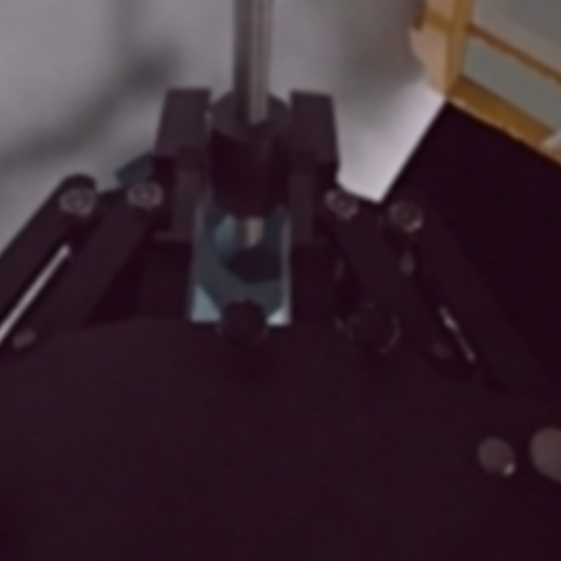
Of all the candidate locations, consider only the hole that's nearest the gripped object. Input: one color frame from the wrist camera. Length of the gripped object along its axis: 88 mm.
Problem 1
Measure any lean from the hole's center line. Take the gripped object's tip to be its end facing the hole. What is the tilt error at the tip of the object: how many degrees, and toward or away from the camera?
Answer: 18° toward the camera

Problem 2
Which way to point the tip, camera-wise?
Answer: Away from the camera.

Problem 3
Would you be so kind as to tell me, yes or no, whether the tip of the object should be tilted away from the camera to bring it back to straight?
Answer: Yes

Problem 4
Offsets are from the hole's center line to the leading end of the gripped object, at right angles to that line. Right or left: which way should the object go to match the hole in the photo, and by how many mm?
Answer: Right, 2.3 mm

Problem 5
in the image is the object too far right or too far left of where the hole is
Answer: too far left

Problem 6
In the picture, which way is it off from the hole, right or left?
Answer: left
